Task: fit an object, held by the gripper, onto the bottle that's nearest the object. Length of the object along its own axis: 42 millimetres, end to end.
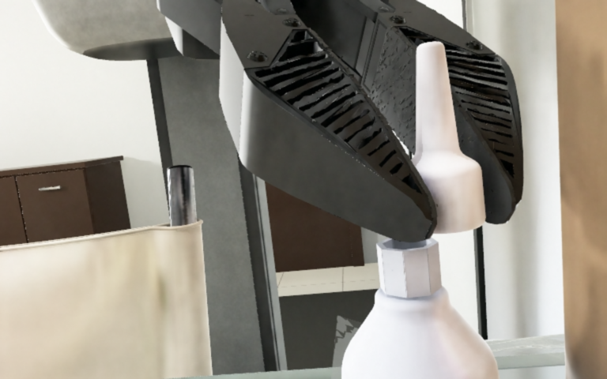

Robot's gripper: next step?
Move the object 8.7 mm left. Then slide it straight on.
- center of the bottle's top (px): [406, 242]
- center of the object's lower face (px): [442, 225]
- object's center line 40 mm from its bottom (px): [430, 53]
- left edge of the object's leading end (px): [400, 227]
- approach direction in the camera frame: [0.11, 0.99, 0.13]
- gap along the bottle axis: 3.8 mm
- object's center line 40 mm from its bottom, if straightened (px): [429, 53]
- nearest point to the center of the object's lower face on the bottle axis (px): [405, 227]
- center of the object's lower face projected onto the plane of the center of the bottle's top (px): [443, 240]
